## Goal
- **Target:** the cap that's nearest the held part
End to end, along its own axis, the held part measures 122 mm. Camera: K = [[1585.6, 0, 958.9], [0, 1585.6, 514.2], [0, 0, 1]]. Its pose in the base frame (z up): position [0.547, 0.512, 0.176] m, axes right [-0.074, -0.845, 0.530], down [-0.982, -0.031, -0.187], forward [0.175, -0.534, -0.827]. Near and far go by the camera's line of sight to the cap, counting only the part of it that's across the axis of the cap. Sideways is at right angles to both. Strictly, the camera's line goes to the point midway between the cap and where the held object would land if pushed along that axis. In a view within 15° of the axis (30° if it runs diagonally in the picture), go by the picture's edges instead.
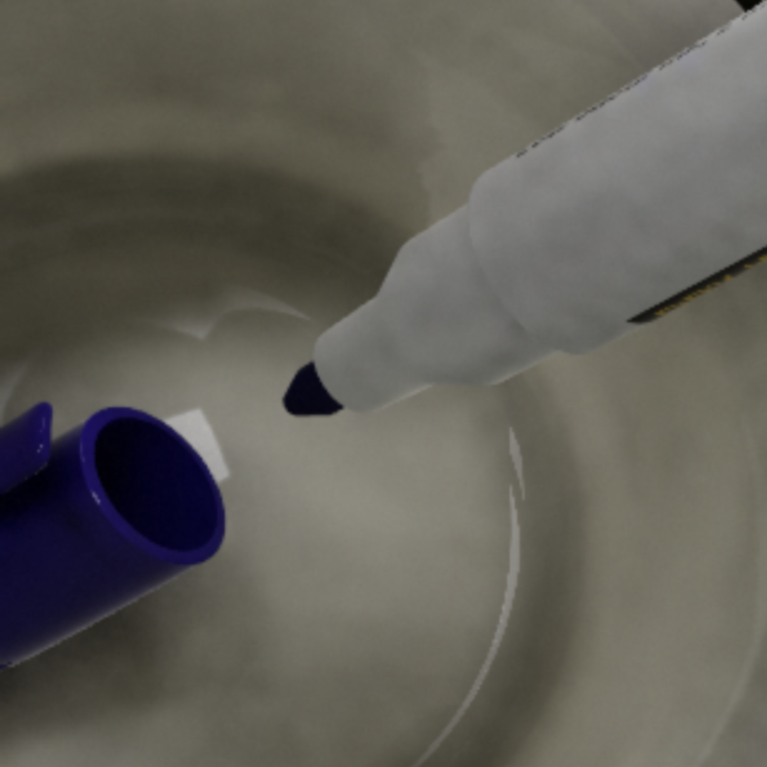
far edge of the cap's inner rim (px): [196, 461]
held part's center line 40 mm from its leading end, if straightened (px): [700, 165]
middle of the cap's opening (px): [157, 484]
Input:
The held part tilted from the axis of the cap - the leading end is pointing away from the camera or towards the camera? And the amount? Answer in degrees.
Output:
away, 12 degrees
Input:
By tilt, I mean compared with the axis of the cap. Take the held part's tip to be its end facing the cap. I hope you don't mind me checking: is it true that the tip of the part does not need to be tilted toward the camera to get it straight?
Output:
No
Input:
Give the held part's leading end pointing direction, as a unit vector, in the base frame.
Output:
[-0.21, 0.47, -0.86]
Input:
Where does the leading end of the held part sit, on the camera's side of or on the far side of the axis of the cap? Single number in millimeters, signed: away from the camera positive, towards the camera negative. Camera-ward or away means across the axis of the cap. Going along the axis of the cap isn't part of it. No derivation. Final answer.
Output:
-8
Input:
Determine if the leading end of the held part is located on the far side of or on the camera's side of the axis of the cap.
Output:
camera's side
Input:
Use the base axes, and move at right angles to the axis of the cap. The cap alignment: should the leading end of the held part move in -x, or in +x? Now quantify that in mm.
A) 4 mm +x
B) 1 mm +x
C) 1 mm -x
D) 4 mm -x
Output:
A
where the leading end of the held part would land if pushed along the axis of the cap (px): [107, 513]
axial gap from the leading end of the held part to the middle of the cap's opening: 20 mm
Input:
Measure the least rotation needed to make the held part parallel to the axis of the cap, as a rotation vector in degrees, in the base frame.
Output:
[10, 7, 2]
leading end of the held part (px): [289, 407]
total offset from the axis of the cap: 8 mm
